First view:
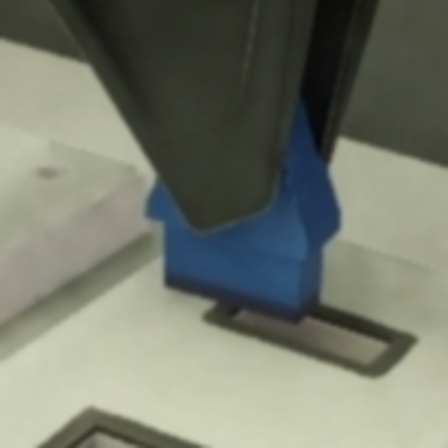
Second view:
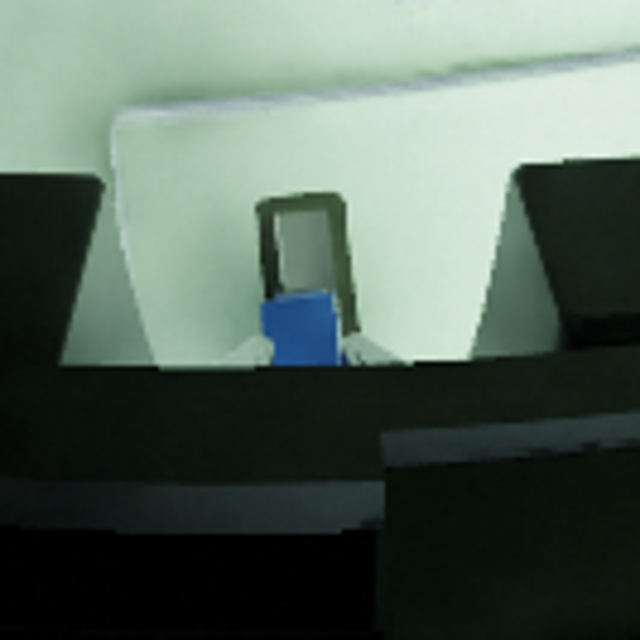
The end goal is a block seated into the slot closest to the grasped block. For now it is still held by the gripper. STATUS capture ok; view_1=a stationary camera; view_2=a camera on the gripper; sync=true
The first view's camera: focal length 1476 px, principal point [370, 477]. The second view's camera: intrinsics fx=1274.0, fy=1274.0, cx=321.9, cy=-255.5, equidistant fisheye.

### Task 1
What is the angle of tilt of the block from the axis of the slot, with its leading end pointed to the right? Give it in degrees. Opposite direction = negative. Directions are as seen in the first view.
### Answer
1
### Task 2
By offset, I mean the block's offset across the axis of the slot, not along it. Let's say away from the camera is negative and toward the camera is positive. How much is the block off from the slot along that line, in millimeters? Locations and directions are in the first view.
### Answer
-5.5 mm
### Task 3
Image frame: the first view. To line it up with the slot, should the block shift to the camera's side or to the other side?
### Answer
the camera's side
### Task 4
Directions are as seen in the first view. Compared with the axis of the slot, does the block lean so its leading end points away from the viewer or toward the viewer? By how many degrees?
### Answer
0°
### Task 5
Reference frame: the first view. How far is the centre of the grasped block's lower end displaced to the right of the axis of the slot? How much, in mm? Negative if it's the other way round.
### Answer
-8.7
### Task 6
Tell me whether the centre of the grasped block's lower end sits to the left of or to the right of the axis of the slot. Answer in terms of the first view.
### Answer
Left
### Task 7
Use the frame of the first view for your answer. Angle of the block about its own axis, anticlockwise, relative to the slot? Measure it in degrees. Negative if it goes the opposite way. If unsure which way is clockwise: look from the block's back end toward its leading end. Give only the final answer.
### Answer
3
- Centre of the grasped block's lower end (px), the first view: [241, 295]
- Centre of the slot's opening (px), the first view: [310, 328]
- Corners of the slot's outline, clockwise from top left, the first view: [225, 316], [256, 293], [395, 339], [368, 365]
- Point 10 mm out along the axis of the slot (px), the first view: [317, 253]
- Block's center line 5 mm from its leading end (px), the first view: [242, 258]
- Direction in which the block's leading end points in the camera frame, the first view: [-0.08, 0.82, 0.57]
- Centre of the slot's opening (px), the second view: [308, 279]
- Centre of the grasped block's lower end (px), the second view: [309, 351]
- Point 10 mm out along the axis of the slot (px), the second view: [307, 296]
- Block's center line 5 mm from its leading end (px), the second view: [309, 361]
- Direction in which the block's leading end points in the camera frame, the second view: [-0.01, 0.17, 0.99]
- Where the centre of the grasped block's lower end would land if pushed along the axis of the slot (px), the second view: [309, 349]
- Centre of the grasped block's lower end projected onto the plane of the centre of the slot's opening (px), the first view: [241, 300]
